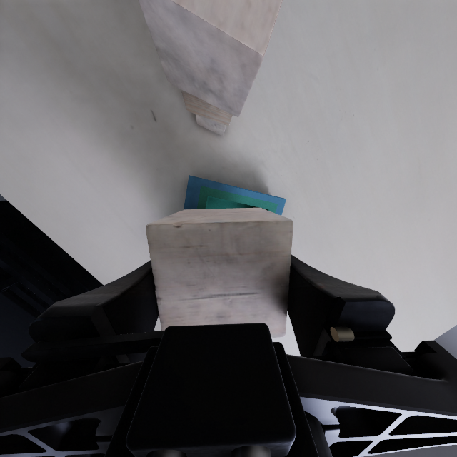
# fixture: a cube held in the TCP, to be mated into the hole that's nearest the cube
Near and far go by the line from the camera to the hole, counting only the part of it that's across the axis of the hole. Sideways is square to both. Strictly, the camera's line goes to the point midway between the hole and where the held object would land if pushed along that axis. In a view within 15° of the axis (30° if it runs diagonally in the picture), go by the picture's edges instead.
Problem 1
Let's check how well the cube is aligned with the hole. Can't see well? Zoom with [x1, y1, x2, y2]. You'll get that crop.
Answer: [130, 150, 320, 340]
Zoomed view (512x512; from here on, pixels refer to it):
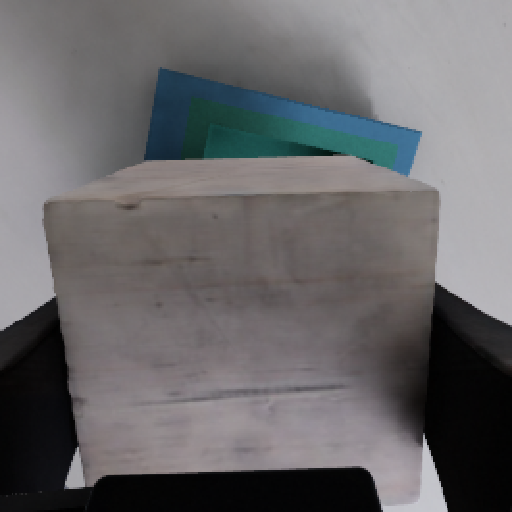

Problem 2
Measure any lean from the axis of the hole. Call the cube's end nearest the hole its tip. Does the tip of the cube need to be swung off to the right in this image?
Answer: No.

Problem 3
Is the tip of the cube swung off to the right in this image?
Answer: Yes.

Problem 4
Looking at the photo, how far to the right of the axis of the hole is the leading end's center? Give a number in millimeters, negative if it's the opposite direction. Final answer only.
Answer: -15.3

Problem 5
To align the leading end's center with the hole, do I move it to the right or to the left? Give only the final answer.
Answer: Right

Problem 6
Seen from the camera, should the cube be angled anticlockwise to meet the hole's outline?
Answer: No

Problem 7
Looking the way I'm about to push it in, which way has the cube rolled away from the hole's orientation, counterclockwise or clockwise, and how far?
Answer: Counterclockwise, 14°.

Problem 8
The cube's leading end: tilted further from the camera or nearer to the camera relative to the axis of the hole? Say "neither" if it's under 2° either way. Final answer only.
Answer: Further

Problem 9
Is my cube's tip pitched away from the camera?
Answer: Yes.

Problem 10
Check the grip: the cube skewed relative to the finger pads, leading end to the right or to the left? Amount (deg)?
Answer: 0°

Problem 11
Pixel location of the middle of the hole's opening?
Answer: (276, 223)

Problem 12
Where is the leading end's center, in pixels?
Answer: (252, 252)

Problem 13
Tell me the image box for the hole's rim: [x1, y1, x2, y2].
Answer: [178, 123, 374, 308]

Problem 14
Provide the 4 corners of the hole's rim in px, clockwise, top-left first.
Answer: (209, 123), (374, 160), (333, 308), (178, 286)

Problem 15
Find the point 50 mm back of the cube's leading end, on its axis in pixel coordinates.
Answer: (251, 308)

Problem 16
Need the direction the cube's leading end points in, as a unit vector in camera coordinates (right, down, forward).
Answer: [-0.02, -0.22, 0.97]

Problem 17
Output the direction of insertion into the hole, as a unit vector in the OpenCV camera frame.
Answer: [-0.14, -0.23, 0.96]

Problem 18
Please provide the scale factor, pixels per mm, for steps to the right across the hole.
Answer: 2.0

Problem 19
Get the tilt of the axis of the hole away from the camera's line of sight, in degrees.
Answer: 18°

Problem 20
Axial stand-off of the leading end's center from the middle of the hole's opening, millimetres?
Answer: Can't tell exactly at this size: roughly 16 to 36 mm. A closer look would settle it.

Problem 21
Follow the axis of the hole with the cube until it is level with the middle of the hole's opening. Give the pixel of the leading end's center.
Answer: (245, 230)
